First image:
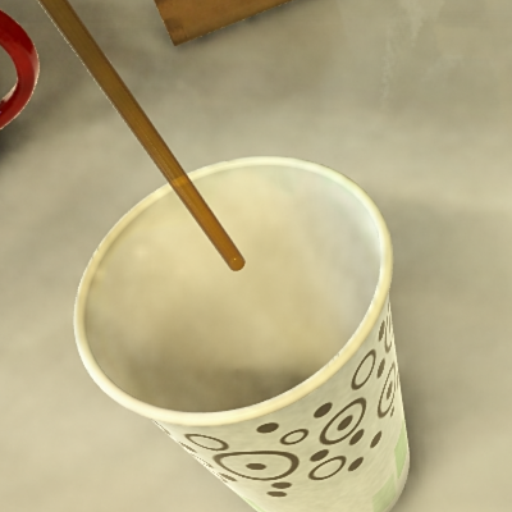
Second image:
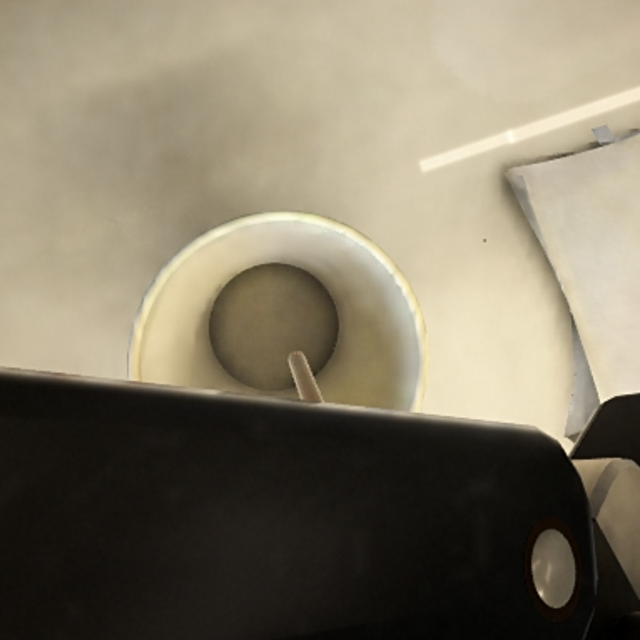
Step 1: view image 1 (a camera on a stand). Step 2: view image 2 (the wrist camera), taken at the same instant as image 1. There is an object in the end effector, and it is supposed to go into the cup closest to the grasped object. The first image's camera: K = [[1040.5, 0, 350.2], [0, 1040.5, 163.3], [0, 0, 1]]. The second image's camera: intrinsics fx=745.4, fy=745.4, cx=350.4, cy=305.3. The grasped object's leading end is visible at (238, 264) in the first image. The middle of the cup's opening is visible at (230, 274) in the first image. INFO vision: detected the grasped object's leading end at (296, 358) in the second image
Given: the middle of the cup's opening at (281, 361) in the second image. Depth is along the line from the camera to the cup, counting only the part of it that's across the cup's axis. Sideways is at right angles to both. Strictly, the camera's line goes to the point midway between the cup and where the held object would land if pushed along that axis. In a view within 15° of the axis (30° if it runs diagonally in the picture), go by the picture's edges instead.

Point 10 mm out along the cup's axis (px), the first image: (219, 252)
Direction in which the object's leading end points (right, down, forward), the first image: [0.26, 0.57, 0.78]
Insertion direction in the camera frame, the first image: [0.21, 0.66, 0.72]
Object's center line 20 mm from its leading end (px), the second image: (303, 376)
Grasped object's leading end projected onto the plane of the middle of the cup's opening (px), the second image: (295, 355)
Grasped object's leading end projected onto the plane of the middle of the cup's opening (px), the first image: (244, 277)

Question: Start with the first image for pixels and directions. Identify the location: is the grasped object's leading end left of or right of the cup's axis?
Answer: Right

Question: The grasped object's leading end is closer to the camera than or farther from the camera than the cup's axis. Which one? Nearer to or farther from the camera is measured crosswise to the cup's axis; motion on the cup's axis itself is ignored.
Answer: Closer

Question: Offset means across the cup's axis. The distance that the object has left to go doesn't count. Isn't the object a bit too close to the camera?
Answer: Yes

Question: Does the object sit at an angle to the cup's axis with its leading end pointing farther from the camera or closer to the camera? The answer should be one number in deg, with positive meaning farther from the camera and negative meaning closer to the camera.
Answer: 5

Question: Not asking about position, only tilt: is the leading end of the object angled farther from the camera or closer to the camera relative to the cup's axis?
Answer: Farther

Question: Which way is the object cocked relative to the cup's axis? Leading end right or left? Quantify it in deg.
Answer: 5° right

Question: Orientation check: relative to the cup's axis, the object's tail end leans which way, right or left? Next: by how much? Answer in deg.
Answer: 5° left

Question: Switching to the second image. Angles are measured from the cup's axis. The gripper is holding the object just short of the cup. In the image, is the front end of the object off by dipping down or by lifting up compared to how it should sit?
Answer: up
